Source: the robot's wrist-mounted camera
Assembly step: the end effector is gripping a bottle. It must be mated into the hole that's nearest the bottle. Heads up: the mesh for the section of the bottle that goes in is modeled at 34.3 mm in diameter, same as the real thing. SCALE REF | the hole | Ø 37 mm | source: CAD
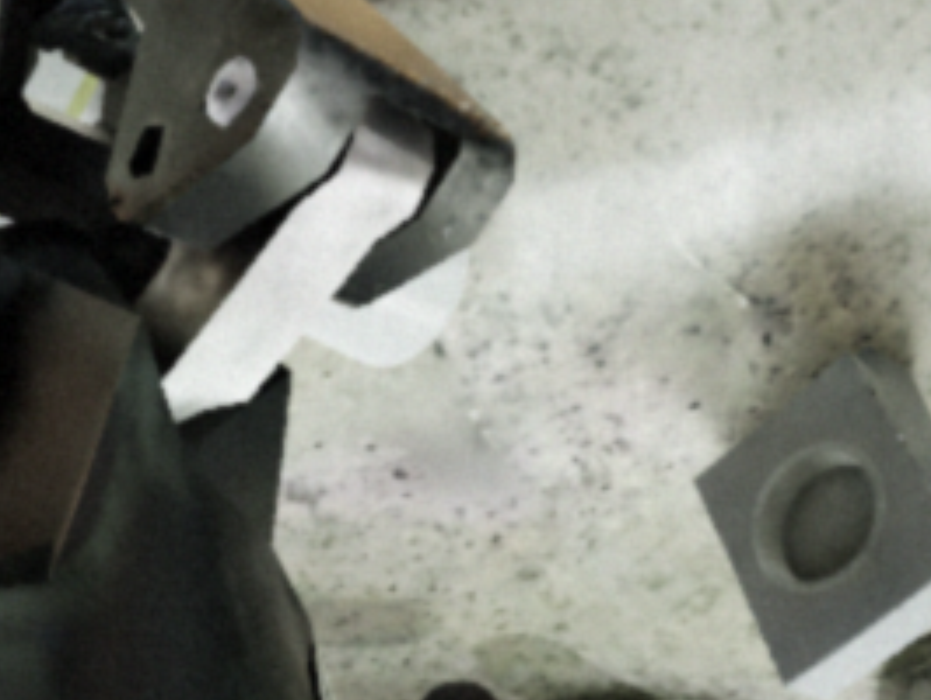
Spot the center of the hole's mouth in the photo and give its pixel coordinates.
[816, 516]
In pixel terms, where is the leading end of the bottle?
[410, 290]
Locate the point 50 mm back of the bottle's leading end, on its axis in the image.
[217, 184]
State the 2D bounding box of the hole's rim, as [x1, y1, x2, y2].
[759, 451, 875, 581]
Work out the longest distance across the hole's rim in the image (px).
137 px
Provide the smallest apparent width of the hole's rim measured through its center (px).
108 px
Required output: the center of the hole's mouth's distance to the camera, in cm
35.8 cm
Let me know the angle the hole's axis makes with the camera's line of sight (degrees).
29 deg
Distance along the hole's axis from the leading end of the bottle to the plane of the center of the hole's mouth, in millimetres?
160.9 mm
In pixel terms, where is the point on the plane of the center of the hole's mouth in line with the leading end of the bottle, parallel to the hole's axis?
[779, 495]
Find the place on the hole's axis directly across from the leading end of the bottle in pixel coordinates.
[452, 313]
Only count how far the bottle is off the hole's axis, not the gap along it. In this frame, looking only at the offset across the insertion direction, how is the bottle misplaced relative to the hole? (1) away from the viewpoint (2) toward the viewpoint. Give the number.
1
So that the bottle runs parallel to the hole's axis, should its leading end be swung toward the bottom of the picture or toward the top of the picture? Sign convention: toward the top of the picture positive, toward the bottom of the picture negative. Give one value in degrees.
0
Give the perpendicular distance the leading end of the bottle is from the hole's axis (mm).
14.8 mm
